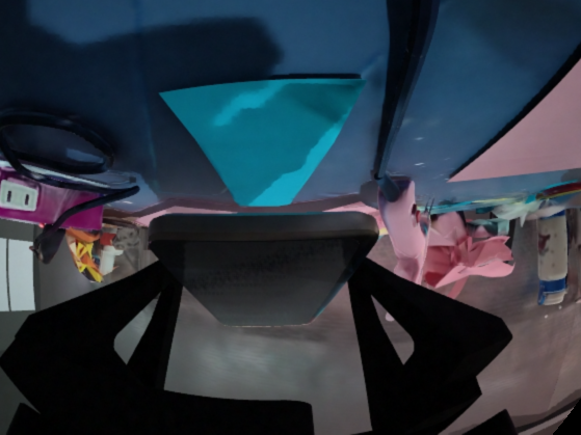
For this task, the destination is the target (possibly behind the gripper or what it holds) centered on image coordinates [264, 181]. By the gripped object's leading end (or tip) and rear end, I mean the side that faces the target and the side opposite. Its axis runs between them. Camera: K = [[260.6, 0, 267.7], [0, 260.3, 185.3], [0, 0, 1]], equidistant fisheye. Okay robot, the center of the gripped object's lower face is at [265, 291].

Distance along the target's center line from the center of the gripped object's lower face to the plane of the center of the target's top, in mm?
66.0 mm
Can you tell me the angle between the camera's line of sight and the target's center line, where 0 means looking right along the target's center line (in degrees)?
76°
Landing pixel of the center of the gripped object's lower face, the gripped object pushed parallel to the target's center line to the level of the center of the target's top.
[264, 181]
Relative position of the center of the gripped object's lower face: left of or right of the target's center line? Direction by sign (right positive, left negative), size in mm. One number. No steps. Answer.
-0.1
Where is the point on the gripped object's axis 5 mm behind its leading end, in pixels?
[266, 299]
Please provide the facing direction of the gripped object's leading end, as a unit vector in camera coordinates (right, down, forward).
[-0.02, -0.77, 0.64]
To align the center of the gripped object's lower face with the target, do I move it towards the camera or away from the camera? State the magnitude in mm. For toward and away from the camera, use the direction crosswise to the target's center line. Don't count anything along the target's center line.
Hard to tell from this view: probably between 9.0 mm towards and 2.0 mm away. A closer look or another angle would help.
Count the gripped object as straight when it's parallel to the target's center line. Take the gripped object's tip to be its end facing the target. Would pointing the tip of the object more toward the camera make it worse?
No
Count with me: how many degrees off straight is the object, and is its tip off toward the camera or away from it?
27 degrees, away from the camera.
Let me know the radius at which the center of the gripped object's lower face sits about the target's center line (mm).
0.3 mm
